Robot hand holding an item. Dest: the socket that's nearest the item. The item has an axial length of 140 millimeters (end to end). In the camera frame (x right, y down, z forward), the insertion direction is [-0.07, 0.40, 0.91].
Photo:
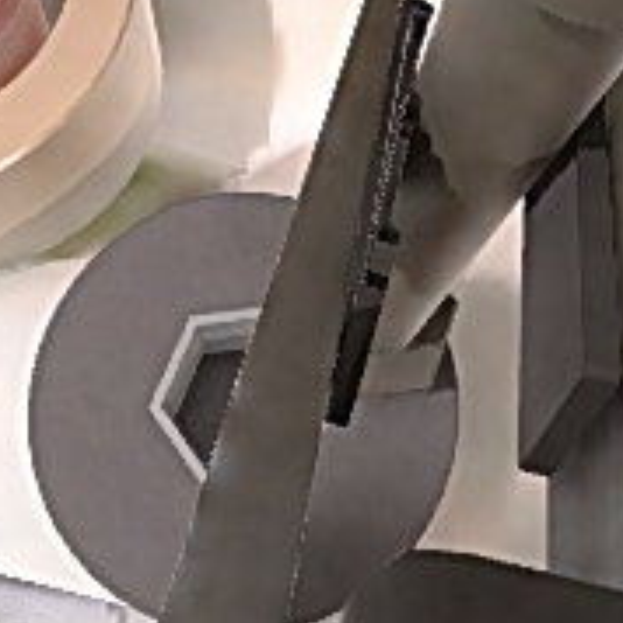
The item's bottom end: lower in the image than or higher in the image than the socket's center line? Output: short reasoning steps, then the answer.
Bottom at (371, 320), socket at (247, 393)
Gap along the axis ≈ 10.6 mm
Pushed straight in, it lands at (365, 331)
Its miss has a component of 64.3 px toward the top of the picture
Scale that way ≈ 4.86 px/mm
Offset = 64.3 / 4.86 = 13.2 mm
=> higher
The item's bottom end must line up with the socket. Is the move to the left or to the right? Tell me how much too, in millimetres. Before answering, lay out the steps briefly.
Bottom at (371, 320), socket at (247, 393)
Gap along the axis ≈ 10.6 mm
Pushed straight in, it lands at (365, 331)
Its miss has a component of 118.1 px to the right
Scale that way ≈ 4.77 px/mm
Offset = 118.1 / 4.77 = 24.8 mm
=> left, 24.8 mm
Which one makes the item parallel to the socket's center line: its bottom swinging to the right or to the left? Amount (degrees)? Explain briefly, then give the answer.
Bottom at (371, 320)
50 mm back along its center line: (417, 244)
If it were straight, that would be at (412, 249)
The difference has a component of 4.7 px to the right
At about 6.45 px/mm, that's 4.7 / 6.45 = 0.7 mm
Its tail end leans asin(0.7 / 50) = 1° that way, so its bottom points to the left
=> right, 1 degree
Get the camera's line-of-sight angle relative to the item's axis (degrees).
16 degrees
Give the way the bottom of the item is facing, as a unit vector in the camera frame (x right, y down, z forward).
[-0.08, 0.42, 0.91]
